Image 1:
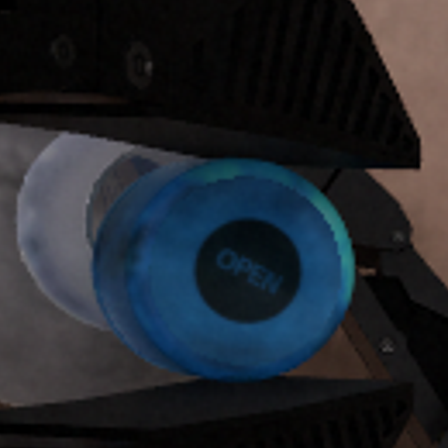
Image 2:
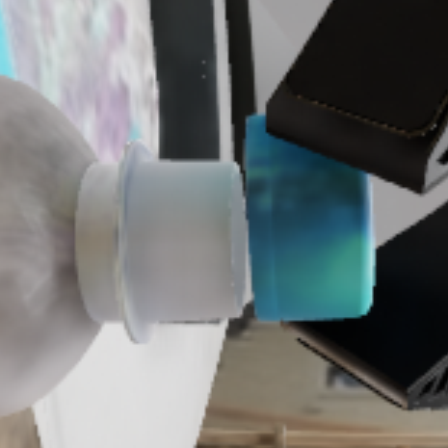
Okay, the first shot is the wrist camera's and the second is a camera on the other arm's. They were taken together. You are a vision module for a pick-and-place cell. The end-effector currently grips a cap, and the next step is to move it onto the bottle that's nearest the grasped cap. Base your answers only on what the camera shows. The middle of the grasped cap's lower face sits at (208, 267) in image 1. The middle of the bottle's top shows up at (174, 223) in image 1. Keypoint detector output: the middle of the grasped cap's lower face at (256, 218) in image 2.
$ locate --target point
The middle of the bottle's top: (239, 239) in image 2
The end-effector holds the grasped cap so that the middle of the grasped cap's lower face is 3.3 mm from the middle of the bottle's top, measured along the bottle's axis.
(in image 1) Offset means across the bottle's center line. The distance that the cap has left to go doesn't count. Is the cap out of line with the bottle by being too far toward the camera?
No
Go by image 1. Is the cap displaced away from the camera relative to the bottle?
Yes
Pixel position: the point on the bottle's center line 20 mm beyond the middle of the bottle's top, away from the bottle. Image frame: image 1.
(222, 221)
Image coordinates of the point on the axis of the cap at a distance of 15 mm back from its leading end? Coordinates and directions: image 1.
(244, 270)
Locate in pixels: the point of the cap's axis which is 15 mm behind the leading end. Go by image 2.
(353, 213)
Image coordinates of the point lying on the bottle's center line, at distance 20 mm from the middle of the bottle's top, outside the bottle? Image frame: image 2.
(363, 237)
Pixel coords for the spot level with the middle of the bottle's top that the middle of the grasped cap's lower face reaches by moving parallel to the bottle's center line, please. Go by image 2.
(234, 218)
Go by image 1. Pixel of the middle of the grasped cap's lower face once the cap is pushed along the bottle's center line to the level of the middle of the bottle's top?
(200, 267)
